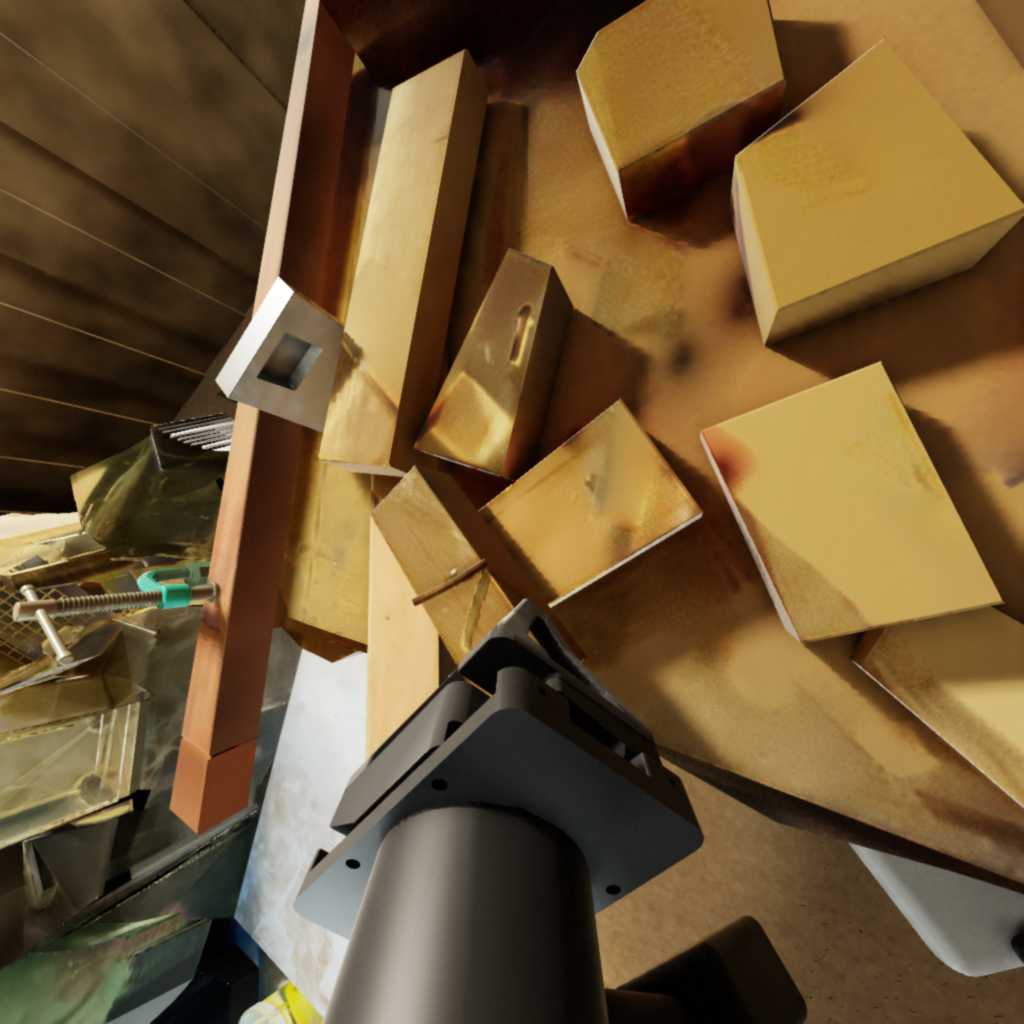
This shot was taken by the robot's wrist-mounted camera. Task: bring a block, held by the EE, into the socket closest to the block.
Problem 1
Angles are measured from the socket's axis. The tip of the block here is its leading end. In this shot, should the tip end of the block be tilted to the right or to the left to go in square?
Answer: It should be tilted to the left.

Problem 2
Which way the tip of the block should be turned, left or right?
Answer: It should be turned to the left.

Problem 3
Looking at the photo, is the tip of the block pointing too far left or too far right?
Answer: It's pointing too far right.

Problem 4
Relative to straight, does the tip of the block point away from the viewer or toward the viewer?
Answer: away

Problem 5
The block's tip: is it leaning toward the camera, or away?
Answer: away

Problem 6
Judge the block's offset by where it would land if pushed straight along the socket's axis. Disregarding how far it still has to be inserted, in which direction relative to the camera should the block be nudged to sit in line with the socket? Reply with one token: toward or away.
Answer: away
